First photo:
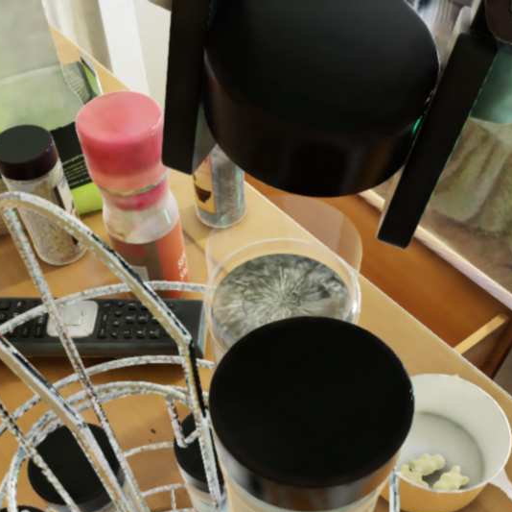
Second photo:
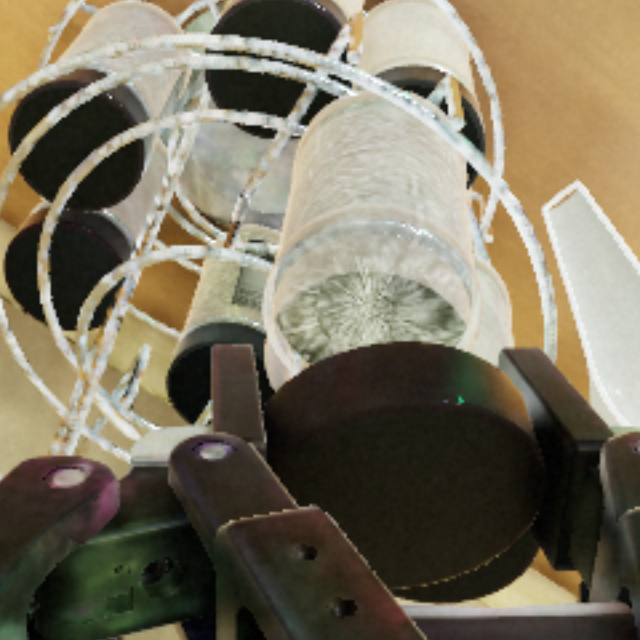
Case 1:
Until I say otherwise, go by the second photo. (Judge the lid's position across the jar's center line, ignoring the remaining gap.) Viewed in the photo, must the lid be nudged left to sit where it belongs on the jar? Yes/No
Yes
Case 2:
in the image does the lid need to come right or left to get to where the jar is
left
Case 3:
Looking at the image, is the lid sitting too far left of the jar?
No
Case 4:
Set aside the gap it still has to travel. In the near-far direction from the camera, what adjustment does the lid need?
Move it farther from the camera.
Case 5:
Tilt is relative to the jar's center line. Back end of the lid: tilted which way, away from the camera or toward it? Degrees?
Away from the camera, 7°
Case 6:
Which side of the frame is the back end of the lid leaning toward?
Right
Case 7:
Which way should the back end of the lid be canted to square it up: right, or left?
It should be canted left.
